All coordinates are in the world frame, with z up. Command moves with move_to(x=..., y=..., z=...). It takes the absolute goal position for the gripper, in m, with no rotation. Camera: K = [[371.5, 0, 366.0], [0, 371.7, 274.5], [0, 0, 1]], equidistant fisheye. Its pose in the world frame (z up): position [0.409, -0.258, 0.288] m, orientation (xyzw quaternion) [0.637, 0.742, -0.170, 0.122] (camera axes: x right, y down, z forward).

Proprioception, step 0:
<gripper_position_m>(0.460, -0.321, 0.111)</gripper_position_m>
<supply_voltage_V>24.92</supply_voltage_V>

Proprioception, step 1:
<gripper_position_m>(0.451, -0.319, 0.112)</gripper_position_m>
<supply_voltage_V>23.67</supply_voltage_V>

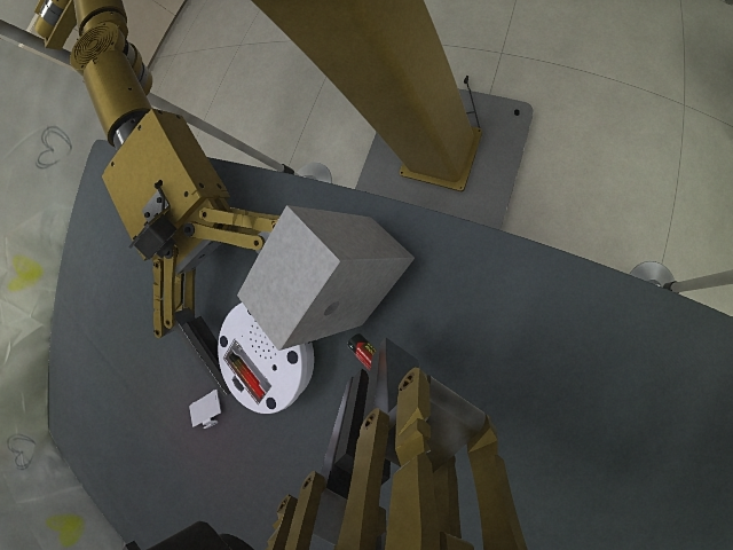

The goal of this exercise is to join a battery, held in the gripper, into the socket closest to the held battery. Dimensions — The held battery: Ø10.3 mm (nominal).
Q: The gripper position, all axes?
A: (0.451, -0.319, 0.112)
